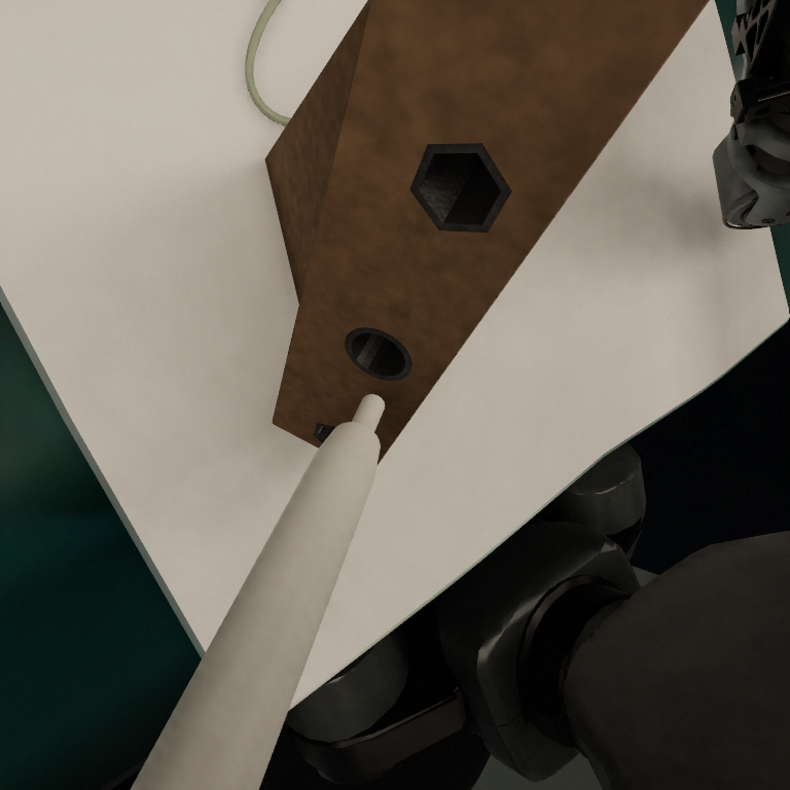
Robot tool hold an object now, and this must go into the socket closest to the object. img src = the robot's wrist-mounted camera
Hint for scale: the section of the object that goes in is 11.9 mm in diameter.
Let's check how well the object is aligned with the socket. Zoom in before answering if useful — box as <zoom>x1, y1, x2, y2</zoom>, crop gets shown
<zoom>210, 280, 530, 600</zoom>
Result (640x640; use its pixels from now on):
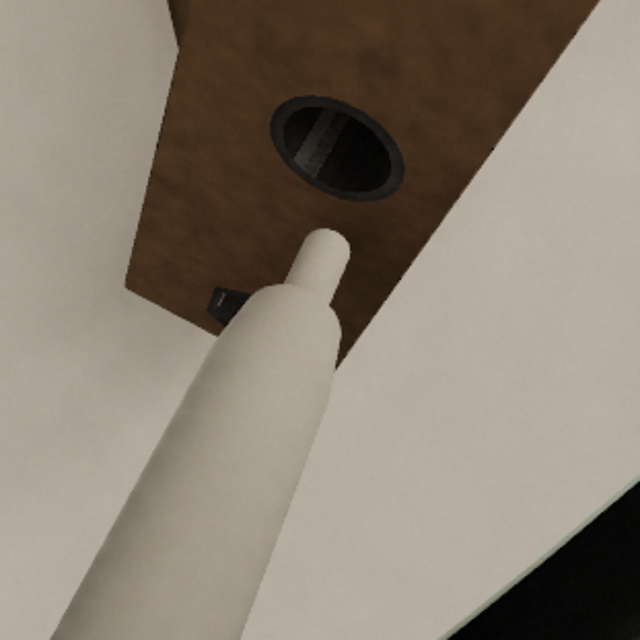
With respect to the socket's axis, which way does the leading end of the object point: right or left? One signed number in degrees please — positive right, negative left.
-1
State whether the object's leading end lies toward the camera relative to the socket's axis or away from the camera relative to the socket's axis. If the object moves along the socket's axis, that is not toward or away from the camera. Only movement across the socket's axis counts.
toward
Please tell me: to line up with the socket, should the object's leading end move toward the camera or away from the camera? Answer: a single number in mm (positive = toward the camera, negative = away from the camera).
-4.5
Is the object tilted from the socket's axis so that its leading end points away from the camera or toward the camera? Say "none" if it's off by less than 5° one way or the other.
away
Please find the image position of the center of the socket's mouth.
[336, 151]
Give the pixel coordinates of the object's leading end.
[327, 248]
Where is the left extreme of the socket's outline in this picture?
[284, 122]
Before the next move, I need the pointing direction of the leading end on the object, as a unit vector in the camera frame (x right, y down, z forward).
[0.22, -0.53, 0.82]
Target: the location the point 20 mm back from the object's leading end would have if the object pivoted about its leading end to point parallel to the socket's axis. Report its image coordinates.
[247, 399]
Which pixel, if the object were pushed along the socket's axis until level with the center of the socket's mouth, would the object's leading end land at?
[380, 148]
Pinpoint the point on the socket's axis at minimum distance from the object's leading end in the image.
[281, 248]
